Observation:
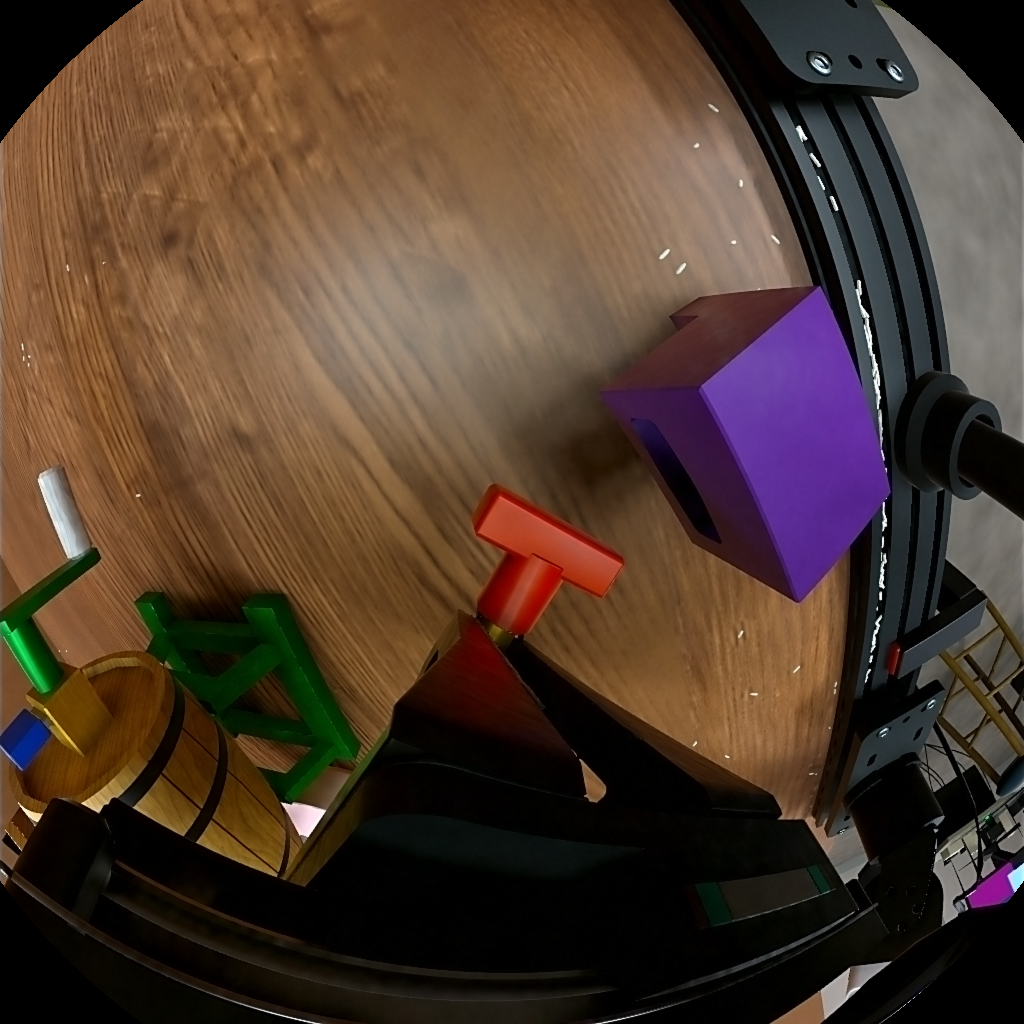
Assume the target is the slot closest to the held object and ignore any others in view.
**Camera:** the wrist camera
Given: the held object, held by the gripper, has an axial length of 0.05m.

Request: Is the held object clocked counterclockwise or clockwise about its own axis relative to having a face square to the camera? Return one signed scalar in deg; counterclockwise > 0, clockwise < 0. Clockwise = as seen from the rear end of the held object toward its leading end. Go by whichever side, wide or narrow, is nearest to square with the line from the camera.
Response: -21.6

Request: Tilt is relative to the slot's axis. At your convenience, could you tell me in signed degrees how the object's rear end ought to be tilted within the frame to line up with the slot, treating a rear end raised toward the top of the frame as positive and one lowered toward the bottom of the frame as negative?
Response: +19.0°

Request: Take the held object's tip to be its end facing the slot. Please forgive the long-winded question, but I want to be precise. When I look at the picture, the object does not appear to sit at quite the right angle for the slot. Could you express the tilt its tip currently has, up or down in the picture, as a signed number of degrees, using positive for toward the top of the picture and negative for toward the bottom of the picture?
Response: +19.0°

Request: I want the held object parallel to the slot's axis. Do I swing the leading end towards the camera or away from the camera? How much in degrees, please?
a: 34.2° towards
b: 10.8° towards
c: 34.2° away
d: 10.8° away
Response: d

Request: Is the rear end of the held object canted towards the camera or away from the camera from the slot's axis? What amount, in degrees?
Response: away, 10.8°
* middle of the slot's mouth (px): (678, 482)
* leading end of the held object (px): (561, 521)
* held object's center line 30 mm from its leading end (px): (500, 620)
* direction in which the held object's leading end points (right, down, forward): [0.51, -0.85, -0.14]
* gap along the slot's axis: 29.6 mm
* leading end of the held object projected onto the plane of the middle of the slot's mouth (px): (651, 447)
